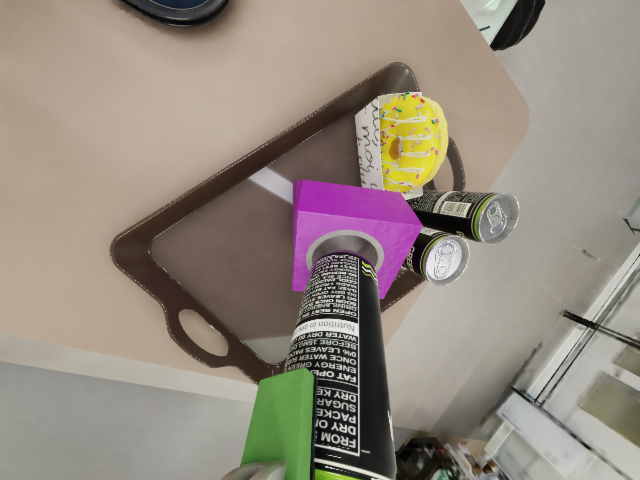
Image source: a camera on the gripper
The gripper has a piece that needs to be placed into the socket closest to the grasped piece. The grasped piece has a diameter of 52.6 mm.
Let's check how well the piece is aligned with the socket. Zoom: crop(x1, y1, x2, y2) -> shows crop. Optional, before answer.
crop(200, 160, 520, 480)
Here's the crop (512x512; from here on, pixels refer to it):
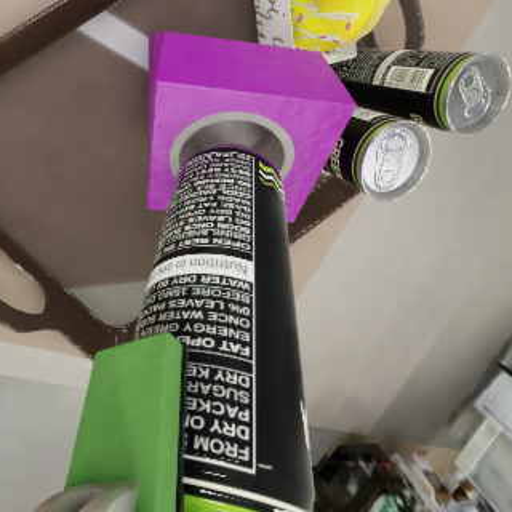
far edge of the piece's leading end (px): (232, 202)
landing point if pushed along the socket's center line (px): (228, 166)

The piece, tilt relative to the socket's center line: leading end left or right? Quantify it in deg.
right, 7.3 degrees
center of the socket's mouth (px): (231, 161)
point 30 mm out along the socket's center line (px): (236, 208)
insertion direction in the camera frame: [0.02, -0.62, 0.78]
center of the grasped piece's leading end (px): (229, 174)

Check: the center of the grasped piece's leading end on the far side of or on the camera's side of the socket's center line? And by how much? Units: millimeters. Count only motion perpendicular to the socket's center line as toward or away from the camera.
far side, 3.1 mm

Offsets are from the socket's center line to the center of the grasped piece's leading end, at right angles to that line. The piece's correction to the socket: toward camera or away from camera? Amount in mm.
Toward camera, 3.1 mm.
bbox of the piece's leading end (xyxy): [188, 141, 272, 202]
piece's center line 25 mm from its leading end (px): (226, 213)

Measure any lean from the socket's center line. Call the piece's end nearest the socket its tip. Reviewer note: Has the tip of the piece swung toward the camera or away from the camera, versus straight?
The tip has swung 2.5° away from the camera.

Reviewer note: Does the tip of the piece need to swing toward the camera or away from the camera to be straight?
The tip needs to swing 2.5° toward the camera.
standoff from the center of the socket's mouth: 5.8 mm
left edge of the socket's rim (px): (179, 166)
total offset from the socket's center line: 3.5 mm
